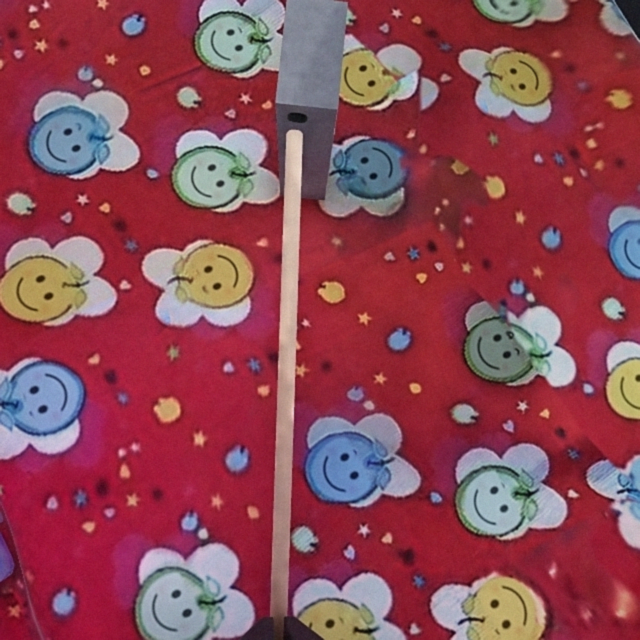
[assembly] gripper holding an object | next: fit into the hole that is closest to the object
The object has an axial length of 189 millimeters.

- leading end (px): (294, 132)
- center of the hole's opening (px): (297, 117)
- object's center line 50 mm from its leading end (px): (288, 302)
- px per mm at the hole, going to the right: 3.4
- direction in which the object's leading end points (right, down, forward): [0.02, -0.98, 0.18]
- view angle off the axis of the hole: 63 deg
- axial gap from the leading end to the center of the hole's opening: 6.0 mm
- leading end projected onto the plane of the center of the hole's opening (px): (296, 113)
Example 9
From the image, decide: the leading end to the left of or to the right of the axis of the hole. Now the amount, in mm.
left, 0.3 mm
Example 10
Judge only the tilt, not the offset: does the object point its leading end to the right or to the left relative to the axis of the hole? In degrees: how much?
left, 4 deg
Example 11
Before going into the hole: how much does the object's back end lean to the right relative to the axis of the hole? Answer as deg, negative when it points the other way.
4
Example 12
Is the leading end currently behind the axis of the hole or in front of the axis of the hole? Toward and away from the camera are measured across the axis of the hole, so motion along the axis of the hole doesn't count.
in front
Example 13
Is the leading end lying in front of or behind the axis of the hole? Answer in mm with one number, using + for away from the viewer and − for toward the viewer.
-2.3
